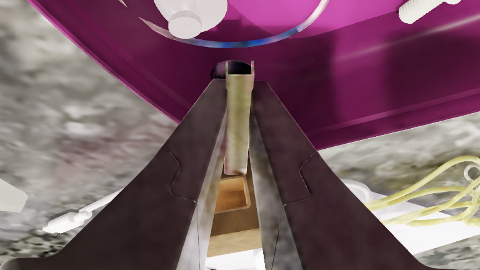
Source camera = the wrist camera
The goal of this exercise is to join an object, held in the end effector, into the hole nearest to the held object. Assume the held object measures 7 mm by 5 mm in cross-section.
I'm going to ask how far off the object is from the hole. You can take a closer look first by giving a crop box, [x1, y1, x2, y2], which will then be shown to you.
[160, 100, 310, 250]
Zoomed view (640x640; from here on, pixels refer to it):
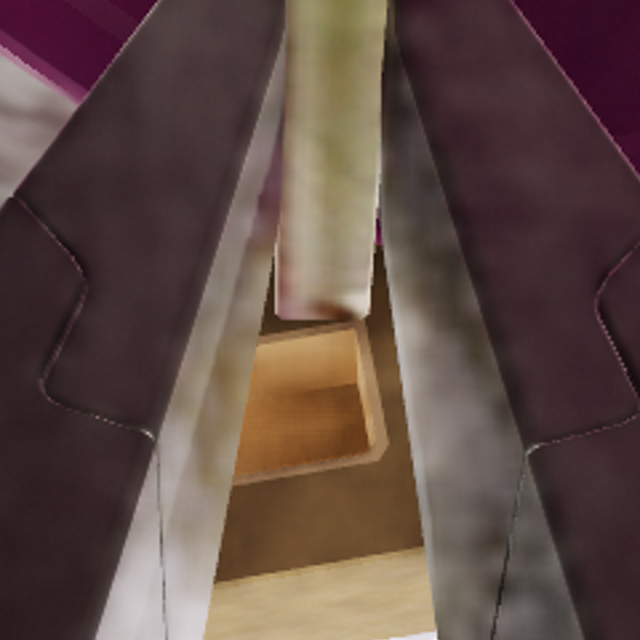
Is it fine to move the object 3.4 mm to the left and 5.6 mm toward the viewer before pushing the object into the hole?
Not yet. Tilt the object's rear end 3.7° to the left and 4.5° toward the viewer, pivoting on its leading end. Turn it 8.8° anticlockwise, as seen from its rear end. Then make that move, and push it straight in.
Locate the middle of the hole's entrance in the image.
(287, 402)
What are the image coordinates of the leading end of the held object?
(321, 290)
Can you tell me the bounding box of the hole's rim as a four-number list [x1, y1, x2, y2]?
[197, 328, 379, 479]
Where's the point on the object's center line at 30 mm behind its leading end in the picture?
(332, 53)
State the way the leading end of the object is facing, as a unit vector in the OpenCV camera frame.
[-0.03, 0.56, 0.83]
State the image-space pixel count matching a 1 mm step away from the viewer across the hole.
12.0
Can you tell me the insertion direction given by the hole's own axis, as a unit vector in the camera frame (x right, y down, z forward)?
[0.03, 0.49, 0.87]
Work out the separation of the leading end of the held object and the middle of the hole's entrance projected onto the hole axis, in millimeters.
7.6 mm
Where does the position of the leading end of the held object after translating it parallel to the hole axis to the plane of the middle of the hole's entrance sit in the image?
(325, 332)
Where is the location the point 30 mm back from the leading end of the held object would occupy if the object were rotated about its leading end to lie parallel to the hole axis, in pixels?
(305, 85)
